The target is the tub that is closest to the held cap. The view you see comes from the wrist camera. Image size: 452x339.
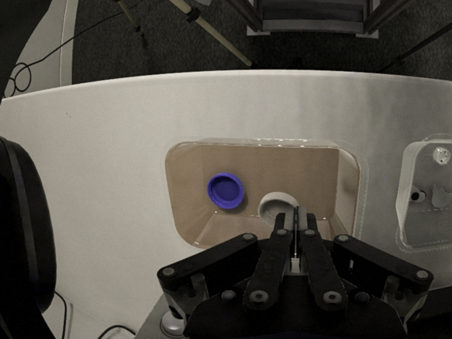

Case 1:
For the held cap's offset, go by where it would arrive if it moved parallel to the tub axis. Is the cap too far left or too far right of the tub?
right

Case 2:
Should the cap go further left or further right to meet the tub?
left

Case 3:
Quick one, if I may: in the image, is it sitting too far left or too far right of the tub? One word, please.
right

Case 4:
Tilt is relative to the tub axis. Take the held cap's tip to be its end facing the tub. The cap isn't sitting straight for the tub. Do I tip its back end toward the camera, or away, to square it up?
Toward

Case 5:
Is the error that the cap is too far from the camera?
No

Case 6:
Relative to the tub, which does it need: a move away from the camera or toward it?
away
